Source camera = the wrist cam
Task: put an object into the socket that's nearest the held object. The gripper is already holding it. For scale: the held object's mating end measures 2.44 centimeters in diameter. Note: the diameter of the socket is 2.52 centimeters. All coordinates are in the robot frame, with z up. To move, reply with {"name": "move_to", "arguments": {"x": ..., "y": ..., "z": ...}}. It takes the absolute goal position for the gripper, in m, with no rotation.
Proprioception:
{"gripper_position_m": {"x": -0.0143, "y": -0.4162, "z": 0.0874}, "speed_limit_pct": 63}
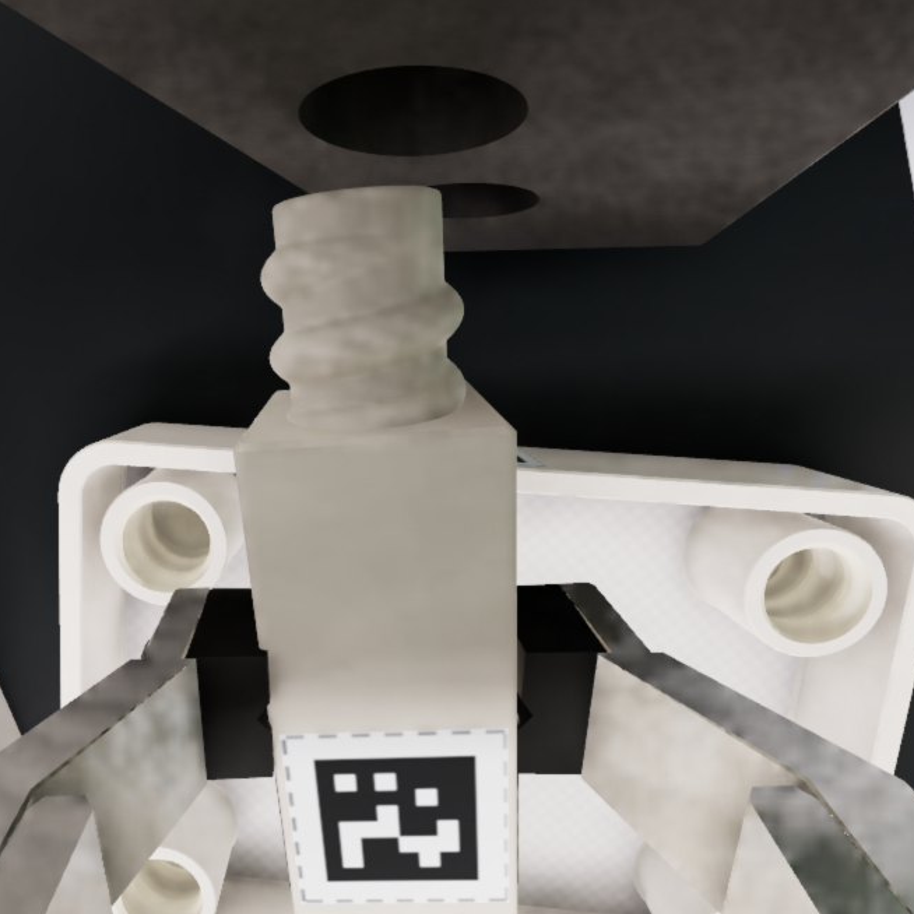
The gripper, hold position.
{"name": "move_to", "arguments": {"x": -0.0143, "y": -0.4162, "z": 0.0874}}
